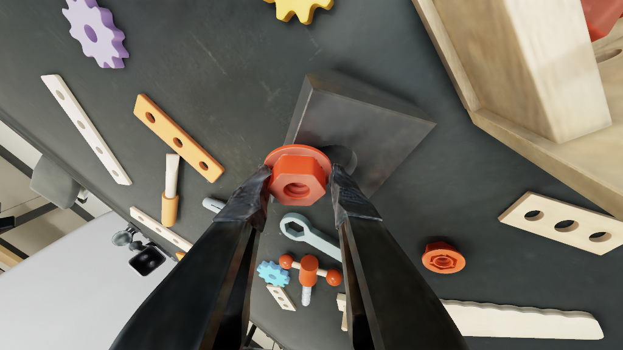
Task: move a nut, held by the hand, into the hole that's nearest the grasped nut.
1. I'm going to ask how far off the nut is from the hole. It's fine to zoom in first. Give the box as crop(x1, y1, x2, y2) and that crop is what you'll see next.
crop(130, 0, 370, 240)
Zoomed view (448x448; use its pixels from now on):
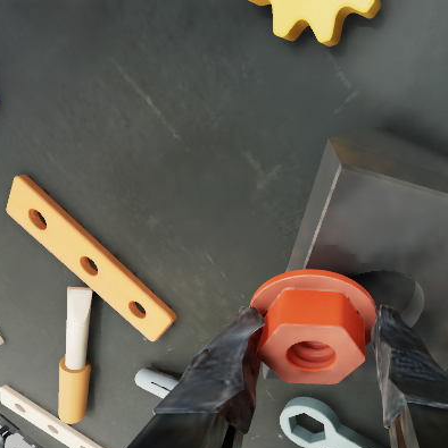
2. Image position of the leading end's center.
(314, 317)
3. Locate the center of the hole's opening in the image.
(368, 316)
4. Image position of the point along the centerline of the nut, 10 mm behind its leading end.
(312, 346)
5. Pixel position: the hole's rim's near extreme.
(359, 274)
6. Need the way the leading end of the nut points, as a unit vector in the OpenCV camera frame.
[0.00, -0.75, 0.66]
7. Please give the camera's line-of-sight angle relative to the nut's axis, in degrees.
47
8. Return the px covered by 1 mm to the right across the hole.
3.1
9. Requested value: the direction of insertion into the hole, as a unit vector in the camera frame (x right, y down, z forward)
[-0.21, -0.73, 0.65]
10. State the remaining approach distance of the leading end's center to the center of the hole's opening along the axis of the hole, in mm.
10 mm
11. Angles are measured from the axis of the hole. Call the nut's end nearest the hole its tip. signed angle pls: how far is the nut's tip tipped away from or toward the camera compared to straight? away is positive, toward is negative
+3°
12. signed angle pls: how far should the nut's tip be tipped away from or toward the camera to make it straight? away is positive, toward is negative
-3°
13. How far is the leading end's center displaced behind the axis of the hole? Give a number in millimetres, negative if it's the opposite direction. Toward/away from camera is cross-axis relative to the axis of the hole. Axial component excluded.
-18
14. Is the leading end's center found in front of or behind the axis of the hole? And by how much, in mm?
18 mm in front
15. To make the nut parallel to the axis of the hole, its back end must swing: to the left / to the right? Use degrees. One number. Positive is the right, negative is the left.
12
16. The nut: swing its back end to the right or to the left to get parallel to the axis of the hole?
Right
